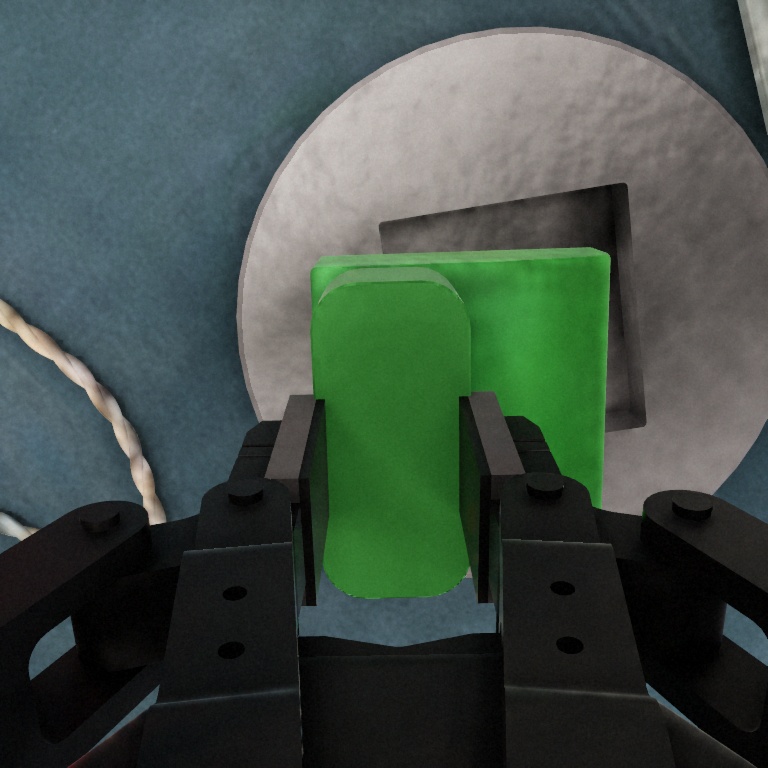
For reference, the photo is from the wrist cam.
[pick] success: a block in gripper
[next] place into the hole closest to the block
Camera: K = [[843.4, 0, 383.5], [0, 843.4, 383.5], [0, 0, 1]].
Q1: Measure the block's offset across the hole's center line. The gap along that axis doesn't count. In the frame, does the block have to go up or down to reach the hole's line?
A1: It has to go up in the frame.
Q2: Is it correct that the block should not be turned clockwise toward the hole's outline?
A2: Yes
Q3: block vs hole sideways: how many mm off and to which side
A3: 19.2 mm, left
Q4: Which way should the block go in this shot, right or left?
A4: It should go right.
